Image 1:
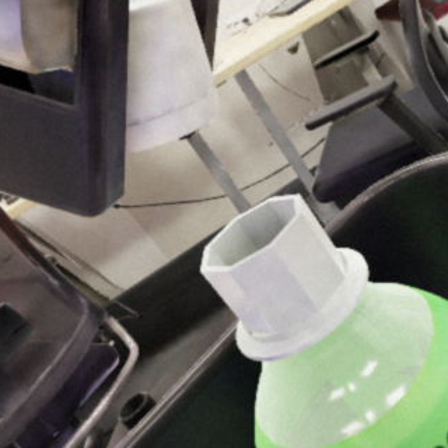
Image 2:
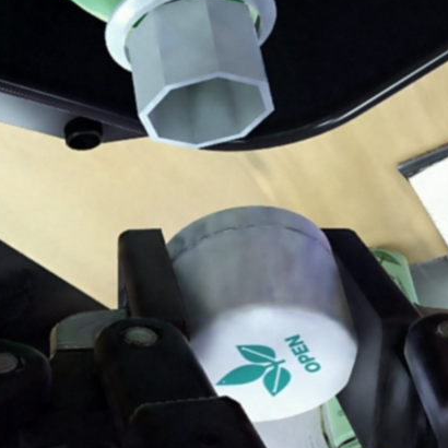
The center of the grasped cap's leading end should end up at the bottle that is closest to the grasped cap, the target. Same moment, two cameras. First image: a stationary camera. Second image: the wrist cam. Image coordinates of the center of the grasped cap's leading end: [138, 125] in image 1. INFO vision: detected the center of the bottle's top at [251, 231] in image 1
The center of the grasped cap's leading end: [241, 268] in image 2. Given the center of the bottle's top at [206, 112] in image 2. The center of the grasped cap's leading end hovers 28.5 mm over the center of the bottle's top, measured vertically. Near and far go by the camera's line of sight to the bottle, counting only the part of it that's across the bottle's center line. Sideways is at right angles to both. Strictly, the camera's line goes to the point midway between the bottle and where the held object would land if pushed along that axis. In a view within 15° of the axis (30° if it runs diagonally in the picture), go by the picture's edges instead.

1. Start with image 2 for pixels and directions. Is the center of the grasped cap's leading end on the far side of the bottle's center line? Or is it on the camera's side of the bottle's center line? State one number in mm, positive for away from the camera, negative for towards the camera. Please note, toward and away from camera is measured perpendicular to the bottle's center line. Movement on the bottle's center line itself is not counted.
+5
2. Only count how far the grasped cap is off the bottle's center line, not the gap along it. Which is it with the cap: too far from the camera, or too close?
Too far from the camera, 5 mm.
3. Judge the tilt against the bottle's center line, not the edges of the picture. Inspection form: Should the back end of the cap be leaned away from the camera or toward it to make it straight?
The back end should be leaned 19° away from the camera.
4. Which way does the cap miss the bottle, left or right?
right
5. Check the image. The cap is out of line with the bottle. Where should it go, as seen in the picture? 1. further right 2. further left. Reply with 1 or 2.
2
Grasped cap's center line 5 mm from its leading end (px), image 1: [129, 99]
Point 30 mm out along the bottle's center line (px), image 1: [157, 104]
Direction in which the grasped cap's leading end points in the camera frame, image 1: [0.15, 0.88, 0.46]
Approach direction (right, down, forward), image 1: [0.46, 0.78, 0.42]
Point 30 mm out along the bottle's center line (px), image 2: [235, 266]
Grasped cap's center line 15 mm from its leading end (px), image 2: [256, 338]
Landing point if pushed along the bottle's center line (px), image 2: [214, 126]
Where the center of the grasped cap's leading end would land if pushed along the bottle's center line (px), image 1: [229, 244]
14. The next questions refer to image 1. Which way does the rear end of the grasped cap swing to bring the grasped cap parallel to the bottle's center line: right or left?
Left
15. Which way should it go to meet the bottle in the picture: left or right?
Right
